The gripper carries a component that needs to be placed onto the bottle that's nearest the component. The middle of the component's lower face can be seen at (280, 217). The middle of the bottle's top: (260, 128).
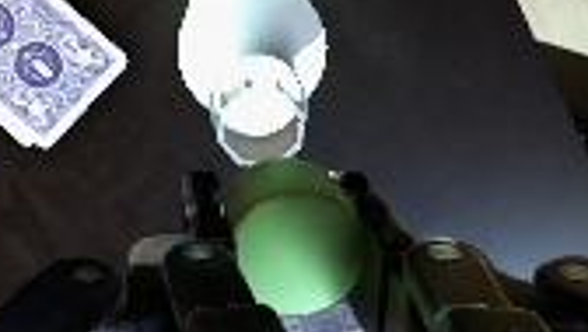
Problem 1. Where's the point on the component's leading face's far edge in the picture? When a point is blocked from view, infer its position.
(288, 274)
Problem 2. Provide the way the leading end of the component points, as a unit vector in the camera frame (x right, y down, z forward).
[0.03, -0.29, 0.96]
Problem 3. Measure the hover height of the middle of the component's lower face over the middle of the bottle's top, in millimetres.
32 mm
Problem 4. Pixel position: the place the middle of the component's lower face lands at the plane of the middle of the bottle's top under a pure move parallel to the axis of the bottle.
(271, 155)
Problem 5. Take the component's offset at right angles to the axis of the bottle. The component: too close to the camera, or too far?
Too far
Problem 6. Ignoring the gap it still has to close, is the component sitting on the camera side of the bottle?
No
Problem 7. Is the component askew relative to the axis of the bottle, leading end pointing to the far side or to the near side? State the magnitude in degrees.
Far side, 1.4 degrees
